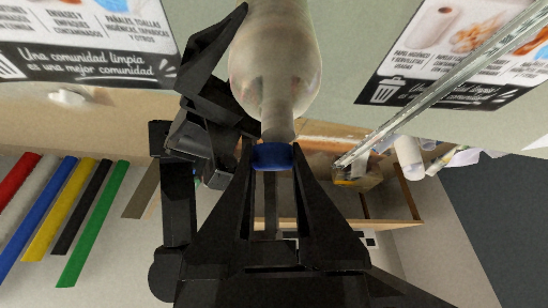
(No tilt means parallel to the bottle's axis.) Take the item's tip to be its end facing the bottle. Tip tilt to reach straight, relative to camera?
16° away from the camera.
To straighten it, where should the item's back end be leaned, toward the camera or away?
It should be leaned toward the camera.
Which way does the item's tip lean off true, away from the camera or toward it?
Toward
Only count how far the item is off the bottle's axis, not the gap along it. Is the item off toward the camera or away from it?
away
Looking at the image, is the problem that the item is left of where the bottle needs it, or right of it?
It's left of it.
